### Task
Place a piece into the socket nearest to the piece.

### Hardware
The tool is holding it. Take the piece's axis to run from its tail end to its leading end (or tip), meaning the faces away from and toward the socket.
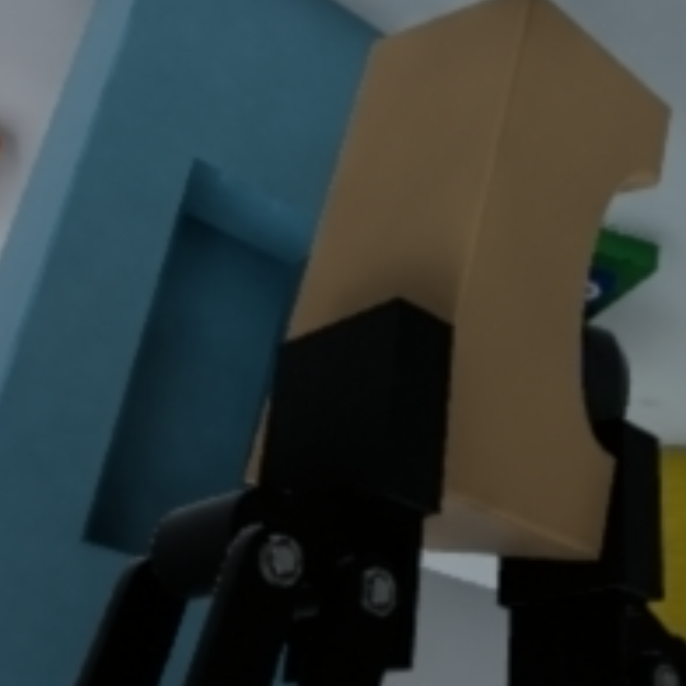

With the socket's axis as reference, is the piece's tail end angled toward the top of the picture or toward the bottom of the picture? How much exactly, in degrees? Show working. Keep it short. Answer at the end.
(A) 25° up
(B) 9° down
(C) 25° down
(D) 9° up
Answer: Leading end at [395, 291]
20 mm back along its center line: [510, 272]
If it were straight, that would be at [502, 248]
The difference has a component of 26.2 px toward the bottom of the picture
At about 8.52 px/mm, that's 26.2 / 8.52 = 3.1 mm
Its tail end leans asin(3.1 / 20) = 9° that way, so its leading end points toward the top of the picture
Final answer: B

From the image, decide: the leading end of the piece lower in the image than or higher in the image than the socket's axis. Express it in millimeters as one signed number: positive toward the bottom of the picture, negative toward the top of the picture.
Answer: -1.3

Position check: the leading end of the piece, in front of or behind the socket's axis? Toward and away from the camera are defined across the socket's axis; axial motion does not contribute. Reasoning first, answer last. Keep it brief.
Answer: Leading end at [395, 291], socket at [232, 368]
Gap along the axis ≈ 37.6 mm
Pushed straight in, it lands at [239, 356]
Its miss has a component of 11.6 px away from the viewer
Scale that way ≈ 5.71 px/mm
Offset = 11.6 / 5.71 = 2.0 mm
Final answer: behind

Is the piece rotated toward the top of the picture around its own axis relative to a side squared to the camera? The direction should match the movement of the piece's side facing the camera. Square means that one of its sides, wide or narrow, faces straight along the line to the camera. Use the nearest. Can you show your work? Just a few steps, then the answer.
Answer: Across its leading end, its midline runs from [337, 518] to [445, 99]
Square to the camera, that would run from [432, 519] to [359, 67]
So it's rolled about 31° toward the top of the picture
Final answer: yes

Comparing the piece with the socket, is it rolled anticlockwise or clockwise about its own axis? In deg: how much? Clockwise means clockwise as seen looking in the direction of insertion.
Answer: 0°
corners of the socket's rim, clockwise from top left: [194, 156], [348, 236], [272, 597], [80, 540]
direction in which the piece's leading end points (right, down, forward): [-0.73, 0.15, 0.67]
